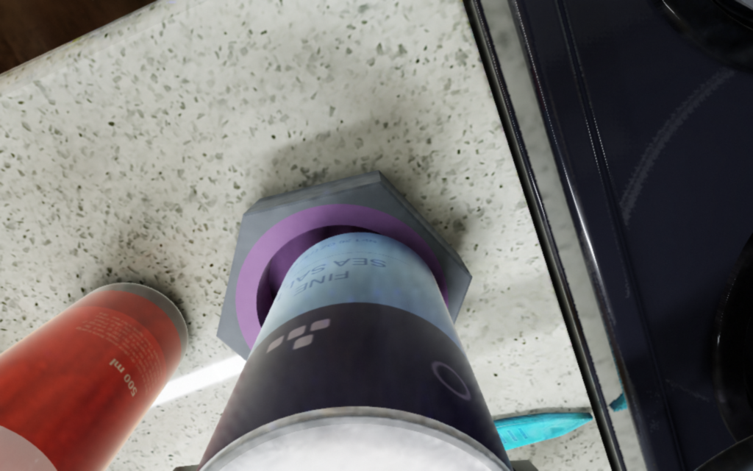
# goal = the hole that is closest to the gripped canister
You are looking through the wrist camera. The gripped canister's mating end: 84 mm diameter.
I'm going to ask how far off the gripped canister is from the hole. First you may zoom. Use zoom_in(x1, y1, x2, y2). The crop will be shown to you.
zoom_in(100, 31, 540, 471)
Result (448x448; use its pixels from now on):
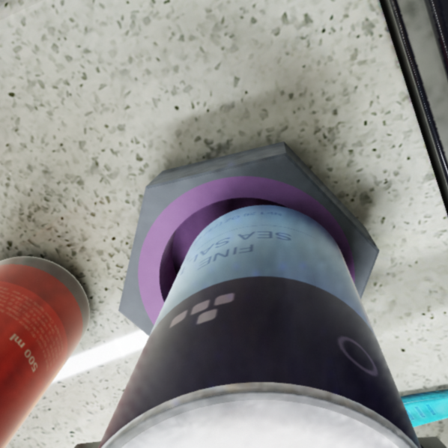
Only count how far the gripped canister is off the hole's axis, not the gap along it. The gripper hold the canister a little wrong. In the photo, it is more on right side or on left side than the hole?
Right side
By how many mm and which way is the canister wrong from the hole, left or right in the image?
9.1 mm right
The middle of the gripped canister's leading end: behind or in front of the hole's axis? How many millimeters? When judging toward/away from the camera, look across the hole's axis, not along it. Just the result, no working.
behind, 0.3 mm
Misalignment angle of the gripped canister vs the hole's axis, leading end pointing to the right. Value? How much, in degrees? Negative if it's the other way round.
-1
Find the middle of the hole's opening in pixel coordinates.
(247, 281)
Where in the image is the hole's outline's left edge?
(159, 276)
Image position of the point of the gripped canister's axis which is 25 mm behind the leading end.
(264, 308)
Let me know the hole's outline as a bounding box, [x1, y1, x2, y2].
[159, 197, 333, 356]
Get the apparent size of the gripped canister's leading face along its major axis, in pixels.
166 px
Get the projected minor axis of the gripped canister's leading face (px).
151 px
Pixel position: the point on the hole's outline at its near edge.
(252, 197)
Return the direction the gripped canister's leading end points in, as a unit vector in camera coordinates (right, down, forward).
[-0.03, -0.28, 0.96]
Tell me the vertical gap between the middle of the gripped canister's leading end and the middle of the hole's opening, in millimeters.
1.7 mm
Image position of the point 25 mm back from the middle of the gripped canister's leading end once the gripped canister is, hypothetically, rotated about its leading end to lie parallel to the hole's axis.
(264, 309)
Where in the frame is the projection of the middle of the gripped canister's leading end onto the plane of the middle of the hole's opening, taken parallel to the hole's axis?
(264, 283)
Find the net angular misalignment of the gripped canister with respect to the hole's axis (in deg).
1°
